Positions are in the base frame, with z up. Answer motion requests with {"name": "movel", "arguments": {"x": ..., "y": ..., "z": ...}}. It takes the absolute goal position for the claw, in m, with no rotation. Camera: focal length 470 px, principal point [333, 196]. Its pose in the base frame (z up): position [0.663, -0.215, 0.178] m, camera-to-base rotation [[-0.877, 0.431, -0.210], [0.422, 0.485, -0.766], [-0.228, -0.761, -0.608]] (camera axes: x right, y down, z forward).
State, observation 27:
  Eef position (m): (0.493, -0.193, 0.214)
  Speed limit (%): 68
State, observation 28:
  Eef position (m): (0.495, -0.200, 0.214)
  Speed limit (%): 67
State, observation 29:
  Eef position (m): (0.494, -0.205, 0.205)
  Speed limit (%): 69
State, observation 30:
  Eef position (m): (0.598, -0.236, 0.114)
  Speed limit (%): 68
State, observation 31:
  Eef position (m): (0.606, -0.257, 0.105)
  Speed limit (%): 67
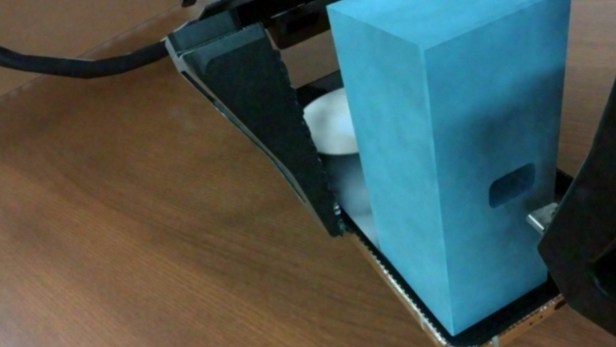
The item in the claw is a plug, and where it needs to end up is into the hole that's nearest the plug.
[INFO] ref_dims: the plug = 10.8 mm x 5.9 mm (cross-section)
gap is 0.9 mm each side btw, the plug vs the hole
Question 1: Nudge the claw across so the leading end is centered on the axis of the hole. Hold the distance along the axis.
{"name": "movel", "arguments": {"x": 0.606, "y": -0.257, "z": 0.107}}

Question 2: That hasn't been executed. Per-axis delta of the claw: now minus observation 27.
(0.113, -0.064, -0.109)
